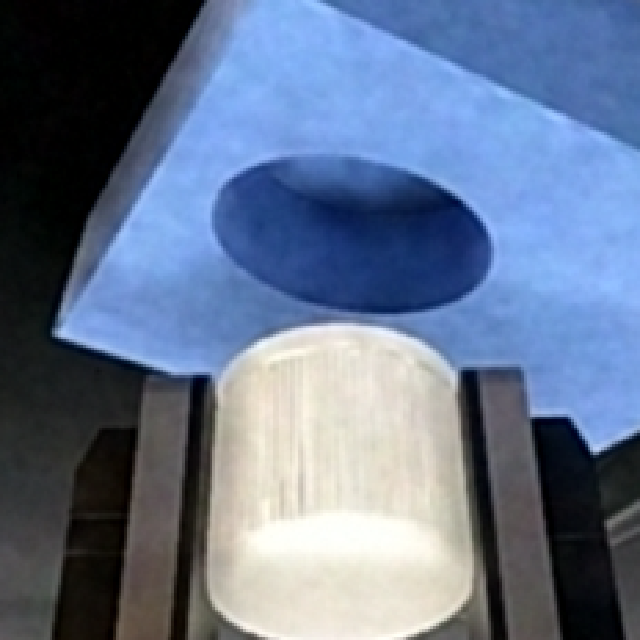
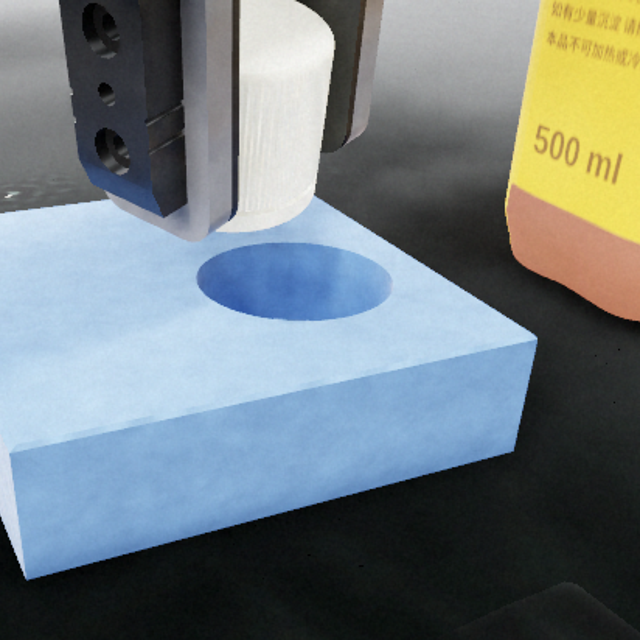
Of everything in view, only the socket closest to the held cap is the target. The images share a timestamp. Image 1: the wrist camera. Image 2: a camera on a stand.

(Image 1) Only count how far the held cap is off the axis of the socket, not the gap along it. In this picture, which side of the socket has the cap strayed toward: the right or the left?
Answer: It has strayed toward the right.
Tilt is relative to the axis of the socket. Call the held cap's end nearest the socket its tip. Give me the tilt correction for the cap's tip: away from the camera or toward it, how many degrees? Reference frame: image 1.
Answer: Toward the camera, 12°
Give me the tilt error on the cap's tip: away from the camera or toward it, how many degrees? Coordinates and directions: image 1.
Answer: Away from the camera, 12°
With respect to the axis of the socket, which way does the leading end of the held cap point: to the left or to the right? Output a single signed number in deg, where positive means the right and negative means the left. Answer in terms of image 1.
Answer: -9
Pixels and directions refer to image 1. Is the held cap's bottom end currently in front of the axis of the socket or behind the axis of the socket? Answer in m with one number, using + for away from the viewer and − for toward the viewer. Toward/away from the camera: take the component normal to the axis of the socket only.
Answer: 0.0145
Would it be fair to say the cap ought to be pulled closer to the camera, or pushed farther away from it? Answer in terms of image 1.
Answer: pulled
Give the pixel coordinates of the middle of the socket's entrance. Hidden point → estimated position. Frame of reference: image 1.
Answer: [351, 242]
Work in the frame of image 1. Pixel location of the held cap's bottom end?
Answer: [338, 401]
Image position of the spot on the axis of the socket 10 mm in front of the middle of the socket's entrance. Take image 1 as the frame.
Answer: [338, 318]
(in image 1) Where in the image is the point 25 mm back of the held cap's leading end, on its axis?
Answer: [342, 590]
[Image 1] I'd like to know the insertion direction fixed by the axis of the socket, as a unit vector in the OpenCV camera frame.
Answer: [0.12, -0.88, 0.46]
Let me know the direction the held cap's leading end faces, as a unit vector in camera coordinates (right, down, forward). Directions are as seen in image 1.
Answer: [-0.06, -0.78, 0.63]
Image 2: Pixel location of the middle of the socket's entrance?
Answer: [294, 278]
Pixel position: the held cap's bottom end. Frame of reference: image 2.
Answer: [226, 180]
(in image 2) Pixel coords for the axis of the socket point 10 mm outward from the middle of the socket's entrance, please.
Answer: [297, 219]
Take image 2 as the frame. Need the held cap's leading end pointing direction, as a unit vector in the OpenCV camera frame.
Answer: [-0.05, 0.66, 0.75]
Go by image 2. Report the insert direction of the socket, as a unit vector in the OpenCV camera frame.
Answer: [-0.01, 0.84, 0.55]
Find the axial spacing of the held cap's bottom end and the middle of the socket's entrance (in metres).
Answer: 0.0131 m
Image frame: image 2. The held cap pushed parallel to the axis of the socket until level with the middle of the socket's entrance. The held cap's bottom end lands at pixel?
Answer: [225, 256]
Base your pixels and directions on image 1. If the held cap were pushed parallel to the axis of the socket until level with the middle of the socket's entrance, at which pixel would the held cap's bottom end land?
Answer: [355, 306]
